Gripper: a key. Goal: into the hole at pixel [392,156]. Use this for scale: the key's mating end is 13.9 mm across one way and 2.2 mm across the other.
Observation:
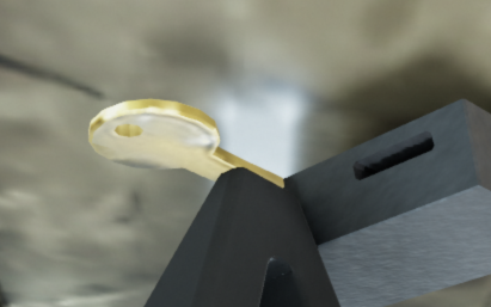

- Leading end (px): [271, 189]
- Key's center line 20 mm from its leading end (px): [181, 148]
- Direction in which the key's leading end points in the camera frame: [0.69, 0.33, 0.65]
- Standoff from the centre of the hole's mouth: 5.1 mm
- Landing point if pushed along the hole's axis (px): [291, 196]

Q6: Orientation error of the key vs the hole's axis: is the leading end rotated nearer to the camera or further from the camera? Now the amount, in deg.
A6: 1° nearer

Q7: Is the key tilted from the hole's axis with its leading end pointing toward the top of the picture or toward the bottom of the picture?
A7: Down

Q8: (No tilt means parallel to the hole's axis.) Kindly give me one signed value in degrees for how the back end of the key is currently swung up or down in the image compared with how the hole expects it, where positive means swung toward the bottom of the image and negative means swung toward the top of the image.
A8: -3°

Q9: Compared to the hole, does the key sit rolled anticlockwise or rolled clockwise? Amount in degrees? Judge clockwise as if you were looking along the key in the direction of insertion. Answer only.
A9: 1° clockwise

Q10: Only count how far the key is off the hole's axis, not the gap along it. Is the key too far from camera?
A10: Yes

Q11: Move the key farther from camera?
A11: No

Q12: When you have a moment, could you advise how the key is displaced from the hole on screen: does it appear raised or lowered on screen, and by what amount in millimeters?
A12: Lowered, 12.1 mm
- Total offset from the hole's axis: 20.8 mm
